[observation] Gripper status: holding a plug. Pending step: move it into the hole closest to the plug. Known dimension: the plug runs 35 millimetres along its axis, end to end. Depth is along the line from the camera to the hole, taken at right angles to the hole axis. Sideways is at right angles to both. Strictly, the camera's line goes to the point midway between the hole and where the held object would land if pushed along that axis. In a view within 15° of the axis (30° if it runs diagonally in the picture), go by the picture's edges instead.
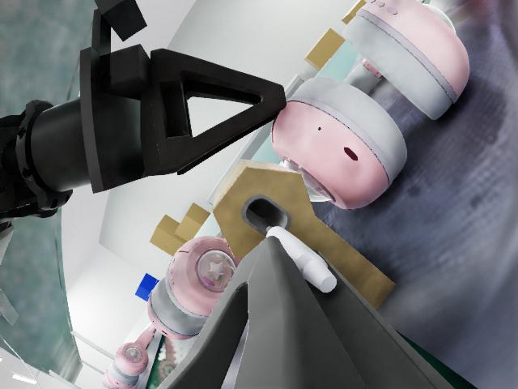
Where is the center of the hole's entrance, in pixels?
[267, 217]
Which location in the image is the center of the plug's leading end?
[276, 234]
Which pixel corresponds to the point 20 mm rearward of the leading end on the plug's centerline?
[300, 257]
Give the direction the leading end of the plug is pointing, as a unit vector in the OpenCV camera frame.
[-0.25, -0.15, 0.96]
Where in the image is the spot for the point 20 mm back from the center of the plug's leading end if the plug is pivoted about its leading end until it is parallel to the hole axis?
[290, 261]
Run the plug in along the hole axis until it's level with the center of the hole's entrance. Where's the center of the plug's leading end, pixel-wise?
[274, 231]
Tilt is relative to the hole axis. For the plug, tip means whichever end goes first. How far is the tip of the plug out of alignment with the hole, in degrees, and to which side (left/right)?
8 degrees, left
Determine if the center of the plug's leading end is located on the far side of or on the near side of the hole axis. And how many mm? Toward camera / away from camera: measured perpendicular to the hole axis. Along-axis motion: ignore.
5.7 mm to the far side
